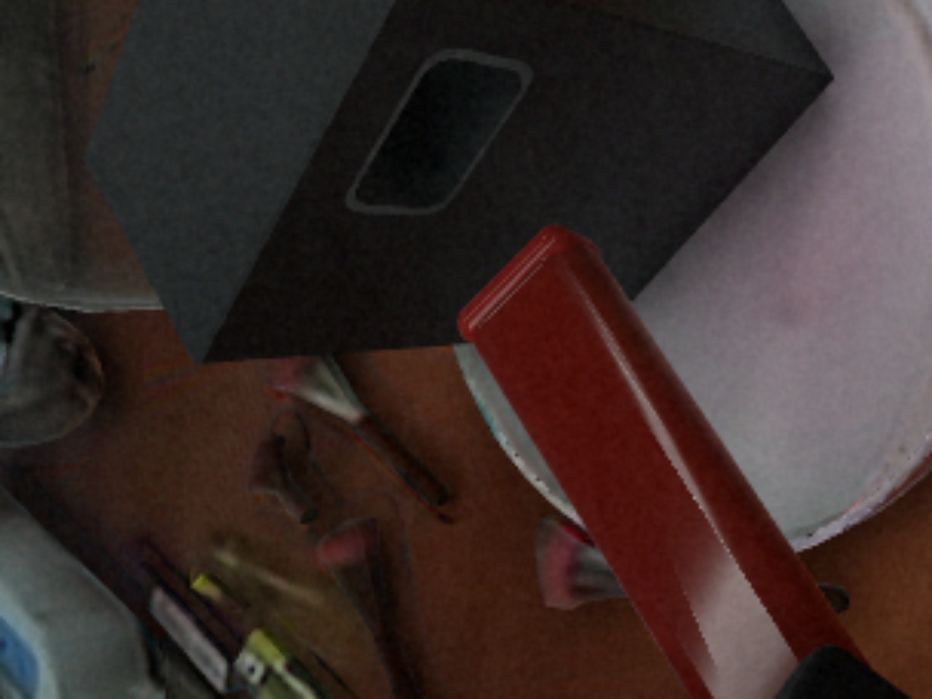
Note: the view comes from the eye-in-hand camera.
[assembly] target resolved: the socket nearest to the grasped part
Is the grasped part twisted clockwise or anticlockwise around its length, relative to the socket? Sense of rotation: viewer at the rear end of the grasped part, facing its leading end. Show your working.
Across its leading end, its midline runs from (470, 323) to (571, 223)
Matched to the socket, that would run from (483, 325) to (558, 220)
So it's rolled about 16° clockwise
Final answer: Clockwise
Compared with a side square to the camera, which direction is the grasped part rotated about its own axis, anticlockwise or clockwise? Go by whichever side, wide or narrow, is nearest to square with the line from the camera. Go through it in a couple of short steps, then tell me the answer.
Across its leading end, its midline runs from (470, 323) to (571, 223)
Square to the camera, that would run from (457, 316) to (581, 233)
So it's rolled about 21° anticlockwise
Final answer: Anticlockwise
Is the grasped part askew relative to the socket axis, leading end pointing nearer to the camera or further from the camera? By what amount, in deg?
Further, 3°
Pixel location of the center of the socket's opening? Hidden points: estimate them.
(438, 139)
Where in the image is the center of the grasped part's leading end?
(519, 275)
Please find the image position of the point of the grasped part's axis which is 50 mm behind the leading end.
(751, 639)
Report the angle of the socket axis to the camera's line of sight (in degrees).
56°
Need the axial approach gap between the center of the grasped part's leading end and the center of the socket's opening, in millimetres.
19.1 mm
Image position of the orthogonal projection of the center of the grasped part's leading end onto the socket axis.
(517, 270)
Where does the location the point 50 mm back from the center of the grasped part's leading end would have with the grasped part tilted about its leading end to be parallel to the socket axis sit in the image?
(744, 646)
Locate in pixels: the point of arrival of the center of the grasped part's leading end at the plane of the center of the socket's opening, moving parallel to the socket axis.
(440, 144)
